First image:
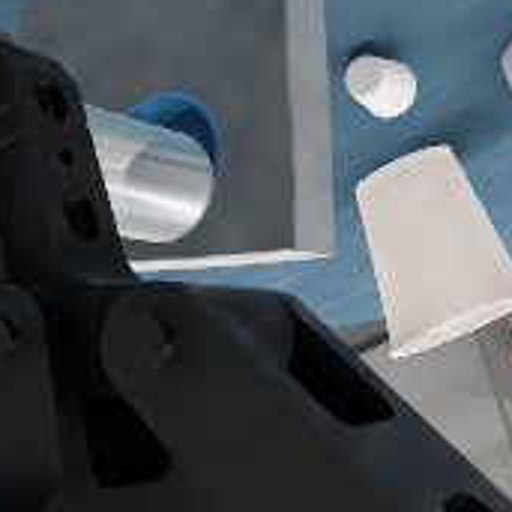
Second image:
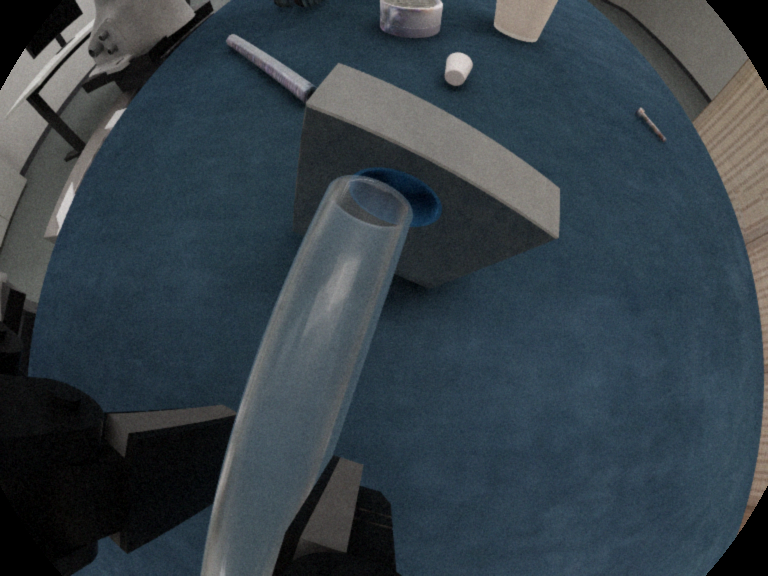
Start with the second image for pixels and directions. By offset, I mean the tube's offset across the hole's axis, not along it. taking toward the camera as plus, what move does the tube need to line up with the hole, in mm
-8.7 mm

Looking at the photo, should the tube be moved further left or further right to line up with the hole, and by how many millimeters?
Further right, 5.4 mm

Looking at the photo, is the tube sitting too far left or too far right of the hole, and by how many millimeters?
Too far left, 5.4 mm
